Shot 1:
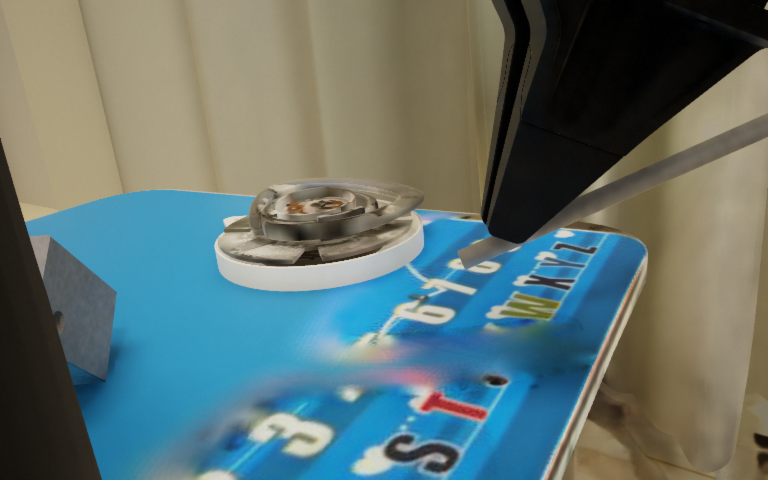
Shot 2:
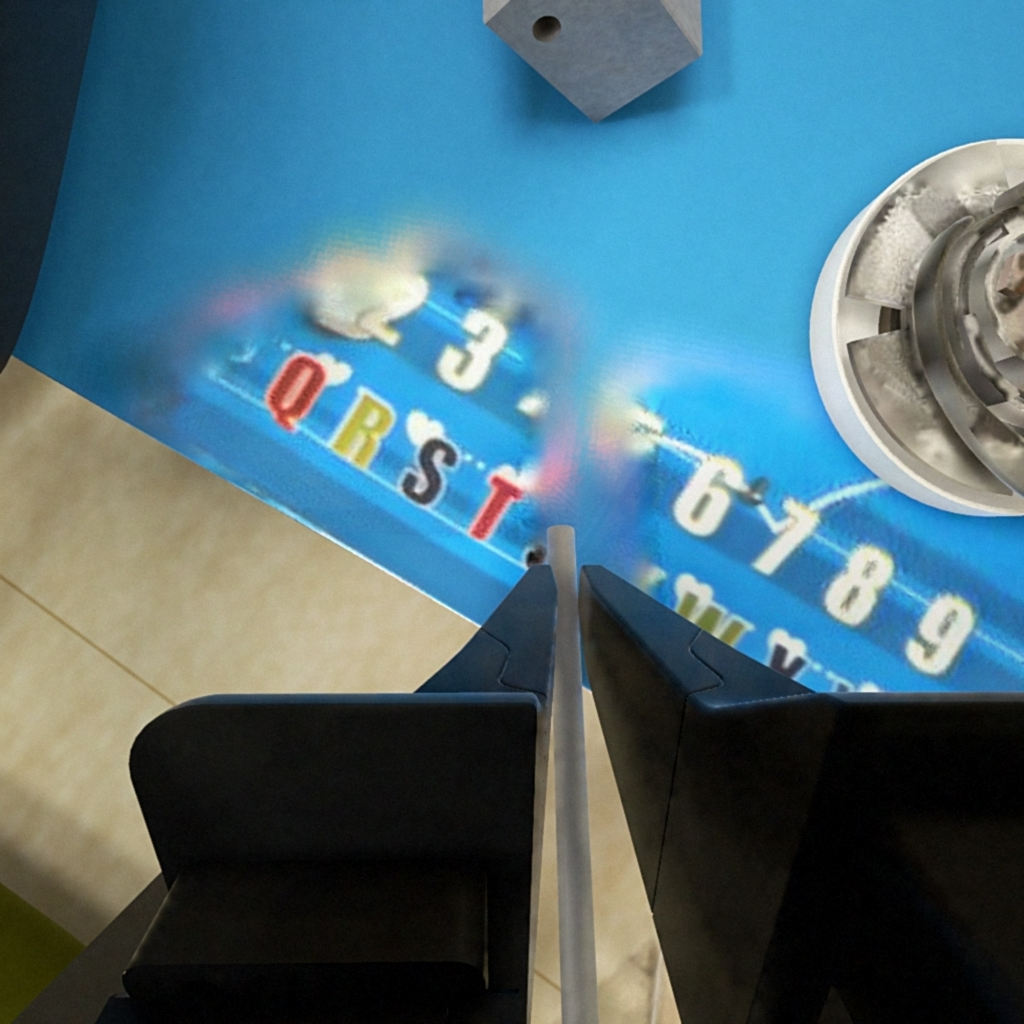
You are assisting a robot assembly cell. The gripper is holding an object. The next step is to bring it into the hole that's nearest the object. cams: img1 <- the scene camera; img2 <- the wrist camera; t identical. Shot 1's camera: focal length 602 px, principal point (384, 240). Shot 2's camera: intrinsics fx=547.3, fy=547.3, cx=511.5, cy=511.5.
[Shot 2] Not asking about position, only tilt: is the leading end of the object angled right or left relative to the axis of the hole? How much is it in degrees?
0.9° left

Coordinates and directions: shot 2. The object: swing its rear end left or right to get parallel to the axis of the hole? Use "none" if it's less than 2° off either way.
none

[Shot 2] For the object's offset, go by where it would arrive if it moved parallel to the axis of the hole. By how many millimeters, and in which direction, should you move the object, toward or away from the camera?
8 mm away from the camera

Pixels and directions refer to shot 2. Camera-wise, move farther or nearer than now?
Farther

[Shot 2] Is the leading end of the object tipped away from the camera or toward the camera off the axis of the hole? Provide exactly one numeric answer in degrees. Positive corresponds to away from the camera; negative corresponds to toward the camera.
21.0

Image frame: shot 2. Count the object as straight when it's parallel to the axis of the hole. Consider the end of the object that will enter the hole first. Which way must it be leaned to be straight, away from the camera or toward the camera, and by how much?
Toward the camera, 21.0°
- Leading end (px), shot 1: (461, 260)
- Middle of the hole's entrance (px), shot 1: (58, 322)
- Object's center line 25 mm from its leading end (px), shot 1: (540, 225)
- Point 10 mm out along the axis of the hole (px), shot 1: (91, 319)
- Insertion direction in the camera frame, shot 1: [-1.00, 0.09, -0.01]
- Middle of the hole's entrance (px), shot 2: (546, 29)
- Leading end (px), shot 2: (560, 528)
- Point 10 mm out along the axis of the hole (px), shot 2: (547, 69)
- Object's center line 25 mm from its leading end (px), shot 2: (565, 643)
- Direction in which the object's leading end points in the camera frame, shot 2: [-0.01, -0.92, 0.39]
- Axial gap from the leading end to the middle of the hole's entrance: 0.121 m
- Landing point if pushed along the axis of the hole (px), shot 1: (49, 298)

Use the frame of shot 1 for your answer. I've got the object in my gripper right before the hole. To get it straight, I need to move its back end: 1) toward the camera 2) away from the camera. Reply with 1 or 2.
2

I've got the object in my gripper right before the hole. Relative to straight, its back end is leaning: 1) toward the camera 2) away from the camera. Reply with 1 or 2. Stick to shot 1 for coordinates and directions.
1
